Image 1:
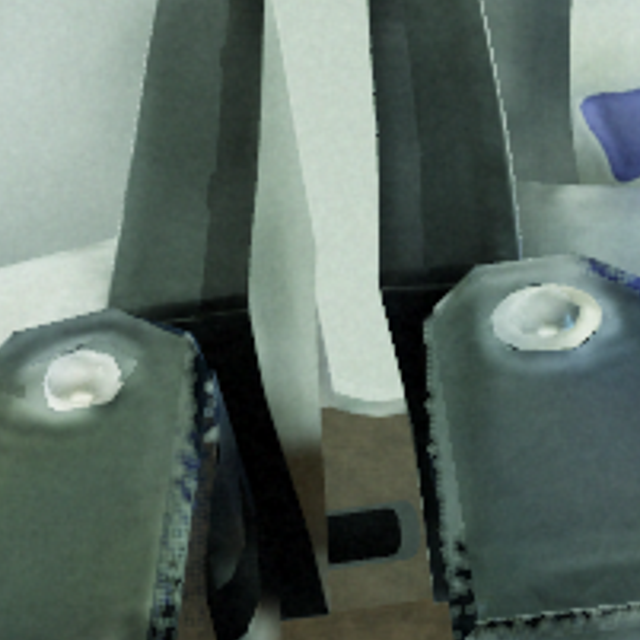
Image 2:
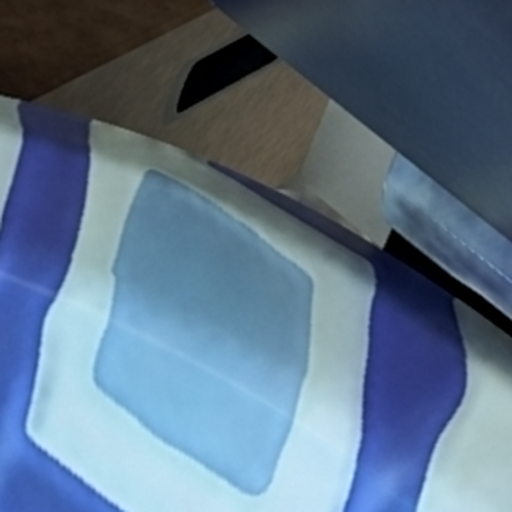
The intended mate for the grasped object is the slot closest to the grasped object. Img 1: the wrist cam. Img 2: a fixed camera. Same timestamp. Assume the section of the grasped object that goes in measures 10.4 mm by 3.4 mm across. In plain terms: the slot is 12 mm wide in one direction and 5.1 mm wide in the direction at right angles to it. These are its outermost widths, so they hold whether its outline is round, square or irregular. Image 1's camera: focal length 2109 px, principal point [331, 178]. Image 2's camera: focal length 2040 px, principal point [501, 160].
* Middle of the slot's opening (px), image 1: [318, 541]
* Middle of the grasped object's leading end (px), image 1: [381, 408]
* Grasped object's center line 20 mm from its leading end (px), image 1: [344, 179]
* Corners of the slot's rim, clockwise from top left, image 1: [236, 528], [398, 506], [403, 554], [236, 577]
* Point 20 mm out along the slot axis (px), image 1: [272, 323]
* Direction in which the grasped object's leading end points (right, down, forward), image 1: [0.13, 0.82, 0.55]
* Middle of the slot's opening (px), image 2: [237, 60]
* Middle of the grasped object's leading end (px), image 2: [245, 203]
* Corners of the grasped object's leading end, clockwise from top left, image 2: [211, 204], [294, 170], [278, 202], [194, 238]
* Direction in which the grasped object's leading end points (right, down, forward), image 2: [-0.75, -0.60, 0.27]
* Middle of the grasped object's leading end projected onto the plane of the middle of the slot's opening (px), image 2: [166, 137]
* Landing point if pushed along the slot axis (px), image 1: [395, 487]
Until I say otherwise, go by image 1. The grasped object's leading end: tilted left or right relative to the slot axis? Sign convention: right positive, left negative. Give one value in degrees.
-1
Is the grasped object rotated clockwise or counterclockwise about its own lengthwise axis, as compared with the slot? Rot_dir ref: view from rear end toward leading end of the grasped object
Clockwise
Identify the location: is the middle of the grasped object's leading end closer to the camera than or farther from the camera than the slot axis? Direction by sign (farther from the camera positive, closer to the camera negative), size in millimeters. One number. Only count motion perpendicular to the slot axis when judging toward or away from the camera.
4
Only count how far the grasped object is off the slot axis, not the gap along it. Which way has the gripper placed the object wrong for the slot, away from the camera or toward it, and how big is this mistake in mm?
Away from the camera, 4 mm.
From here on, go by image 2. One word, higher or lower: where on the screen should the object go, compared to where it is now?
higher
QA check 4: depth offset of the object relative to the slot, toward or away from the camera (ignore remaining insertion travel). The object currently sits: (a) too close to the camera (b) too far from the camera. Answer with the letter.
a
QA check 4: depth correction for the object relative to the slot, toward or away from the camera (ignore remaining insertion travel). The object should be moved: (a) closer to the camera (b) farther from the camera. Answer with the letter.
b
